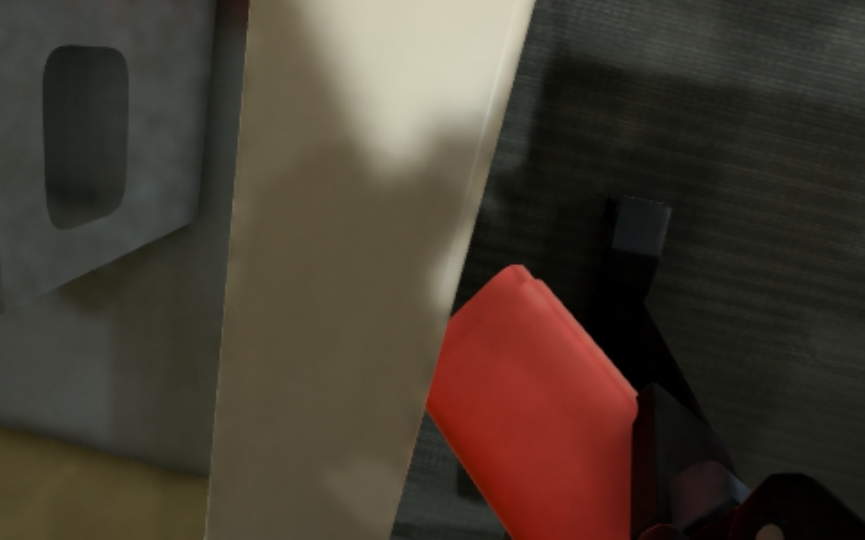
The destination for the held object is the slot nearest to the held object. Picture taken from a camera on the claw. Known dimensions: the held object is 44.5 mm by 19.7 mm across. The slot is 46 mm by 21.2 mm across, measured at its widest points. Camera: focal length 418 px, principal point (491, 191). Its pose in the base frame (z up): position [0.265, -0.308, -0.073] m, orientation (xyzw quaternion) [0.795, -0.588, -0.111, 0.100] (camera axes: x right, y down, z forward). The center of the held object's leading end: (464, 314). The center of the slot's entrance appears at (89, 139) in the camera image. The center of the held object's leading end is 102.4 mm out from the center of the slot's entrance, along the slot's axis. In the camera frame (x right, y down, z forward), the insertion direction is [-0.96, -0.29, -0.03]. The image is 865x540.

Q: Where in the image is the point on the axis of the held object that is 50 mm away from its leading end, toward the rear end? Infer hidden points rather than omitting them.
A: (591, 485)
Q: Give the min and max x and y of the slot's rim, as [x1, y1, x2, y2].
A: [42, 45, 128, 228]
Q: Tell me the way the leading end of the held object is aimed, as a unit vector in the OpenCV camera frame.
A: [-0.62, -0.69, 0.37]
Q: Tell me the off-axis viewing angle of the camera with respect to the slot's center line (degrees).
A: 48°
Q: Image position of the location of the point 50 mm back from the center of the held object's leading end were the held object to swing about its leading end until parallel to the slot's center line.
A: (633, 364)
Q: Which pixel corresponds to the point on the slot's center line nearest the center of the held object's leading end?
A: (484, 256)
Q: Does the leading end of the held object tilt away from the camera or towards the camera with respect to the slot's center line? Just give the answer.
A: away
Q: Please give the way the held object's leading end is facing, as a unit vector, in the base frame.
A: [0.35, 0.78, -0.52]
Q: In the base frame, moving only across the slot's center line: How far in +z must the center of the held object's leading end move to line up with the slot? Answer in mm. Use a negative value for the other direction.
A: 4.0
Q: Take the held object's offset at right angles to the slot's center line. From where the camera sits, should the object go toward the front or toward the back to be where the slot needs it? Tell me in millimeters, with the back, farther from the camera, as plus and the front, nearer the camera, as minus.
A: -13.9 mm
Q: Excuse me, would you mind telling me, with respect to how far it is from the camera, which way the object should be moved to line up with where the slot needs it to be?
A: Nearer the camera
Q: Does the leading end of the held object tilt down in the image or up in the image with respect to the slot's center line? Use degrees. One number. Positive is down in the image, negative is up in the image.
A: -34
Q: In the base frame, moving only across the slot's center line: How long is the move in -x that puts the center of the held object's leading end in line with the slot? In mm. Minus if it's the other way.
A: -20.8
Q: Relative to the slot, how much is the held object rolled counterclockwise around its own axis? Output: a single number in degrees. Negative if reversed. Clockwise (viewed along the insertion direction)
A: -14
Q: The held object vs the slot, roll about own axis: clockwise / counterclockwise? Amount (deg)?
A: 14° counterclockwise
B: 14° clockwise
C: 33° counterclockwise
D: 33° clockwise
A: B
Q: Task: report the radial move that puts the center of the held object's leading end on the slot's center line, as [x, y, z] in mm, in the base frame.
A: [20.8, 0.0, 4.0]
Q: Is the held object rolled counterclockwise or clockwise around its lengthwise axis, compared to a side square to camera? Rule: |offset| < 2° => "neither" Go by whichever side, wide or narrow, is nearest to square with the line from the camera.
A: counterclockwise
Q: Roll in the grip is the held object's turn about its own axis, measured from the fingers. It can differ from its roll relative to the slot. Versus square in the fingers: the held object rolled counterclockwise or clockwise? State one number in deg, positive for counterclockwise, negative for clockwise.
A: -12
